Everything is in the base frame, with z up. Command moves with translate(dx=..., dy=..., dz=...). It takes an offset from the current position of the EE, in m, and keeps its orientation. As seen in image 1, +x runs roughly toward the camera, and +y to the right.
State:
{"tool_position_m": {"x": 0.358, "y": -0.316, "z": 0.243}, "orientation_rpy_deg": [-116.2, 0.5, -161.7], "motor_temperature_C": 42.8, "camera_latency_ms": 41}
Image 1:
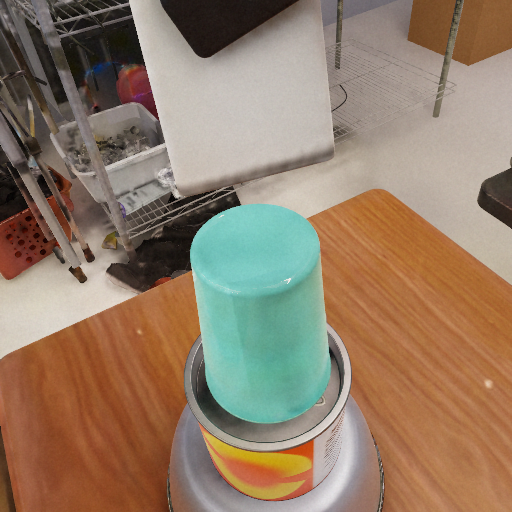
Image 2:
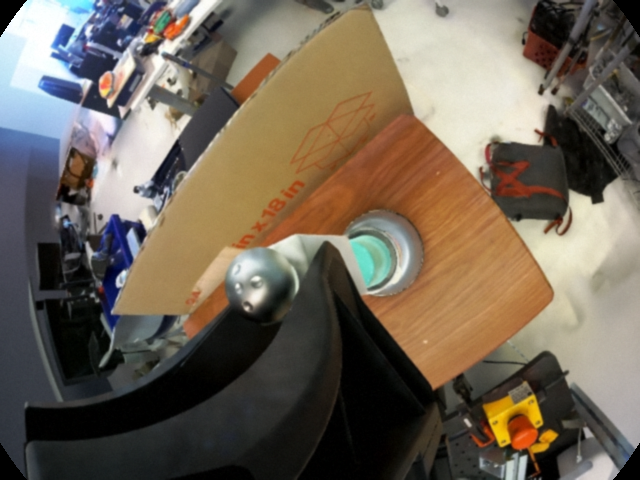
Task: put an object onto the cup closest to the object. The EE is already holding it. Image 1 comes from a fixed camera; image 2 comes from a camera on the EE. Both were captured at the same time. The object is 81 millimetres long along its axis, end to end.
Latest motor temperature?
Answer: 42.8 C
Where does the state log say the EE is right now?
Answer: {"x": 0.358, "y": -0.316, "z": 0.243}
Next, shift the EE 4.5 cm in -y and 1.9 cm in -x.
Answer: translate(dx=-0.019, dy=-0.045, dz=0.000)
